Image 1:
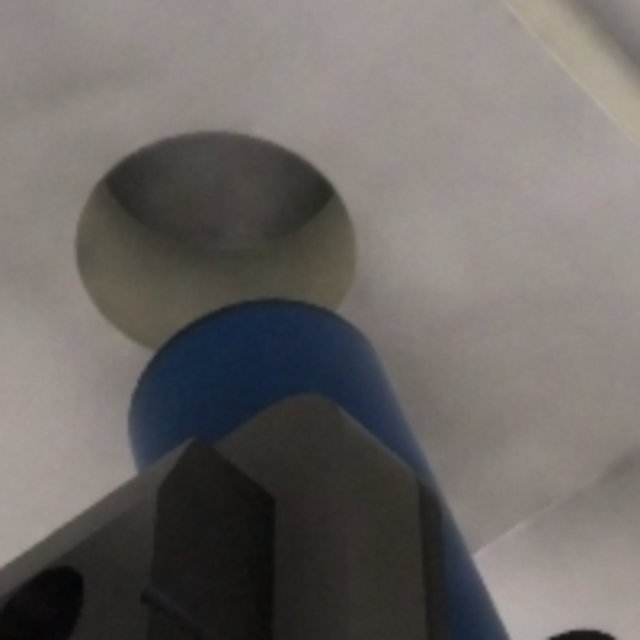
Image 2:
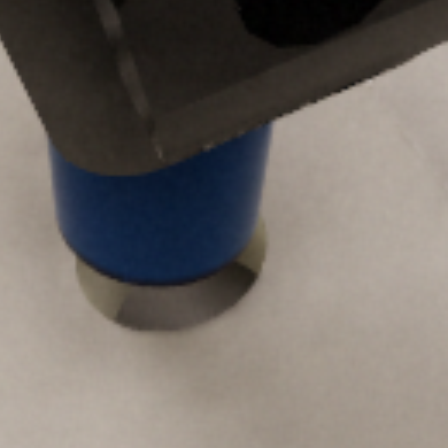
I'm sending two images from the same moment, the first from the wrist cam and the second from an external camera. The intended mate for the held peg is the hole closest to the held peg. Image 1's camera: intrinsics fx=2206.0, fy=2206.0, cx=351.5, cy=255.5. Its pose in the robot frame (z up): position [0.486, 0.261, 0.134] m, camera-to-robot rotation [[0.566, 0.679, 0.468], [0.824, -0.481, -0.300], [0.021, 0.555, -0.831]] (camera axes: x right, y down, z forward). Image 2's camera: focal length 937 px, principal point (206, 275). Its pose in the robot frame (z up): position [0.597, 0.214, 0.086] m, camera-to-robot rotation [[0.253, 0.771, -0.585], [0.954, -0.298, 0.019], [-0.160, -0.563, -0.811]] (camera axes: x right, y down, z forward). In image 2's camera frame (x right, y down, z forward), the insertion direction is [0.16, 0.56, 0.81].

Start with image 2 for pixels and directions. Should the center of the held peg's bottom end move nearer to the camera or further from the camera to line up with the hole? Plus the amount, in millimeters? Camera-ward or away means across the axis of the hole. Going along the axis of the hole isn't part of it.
4.7 mm further

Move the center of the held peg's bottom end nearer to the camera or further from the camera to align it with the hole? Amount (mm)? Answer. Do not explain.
4.7 mm further

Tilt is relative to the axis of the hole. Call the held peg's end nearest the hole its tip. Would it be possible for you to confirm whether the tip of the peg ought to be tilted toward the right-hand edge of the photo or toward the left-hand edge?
It ought to be tilted toward the right-hand edge.

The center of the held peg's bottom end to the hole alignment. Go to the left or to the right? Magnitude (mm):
0.0 mm
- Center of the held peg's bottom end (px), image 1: (258, 411)
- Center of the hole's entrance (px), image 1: (215, 253)
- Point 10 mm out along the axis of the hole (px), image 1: (210, 348)
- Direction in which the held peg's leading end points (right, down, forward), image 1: [-0.22, -0.46, 0.86]
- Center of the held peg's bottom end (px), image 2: (157, 209)
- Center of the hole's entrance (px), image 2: (169, 247)
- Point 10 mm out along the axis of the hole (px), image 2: (146, 175)
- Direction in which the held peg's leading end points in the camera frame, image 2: [-0.06, 0.59, 0.80]
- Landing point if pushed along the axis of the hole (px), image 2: (183, 288)
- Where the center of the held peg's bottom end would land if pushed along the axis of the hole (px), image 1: (261, 303)
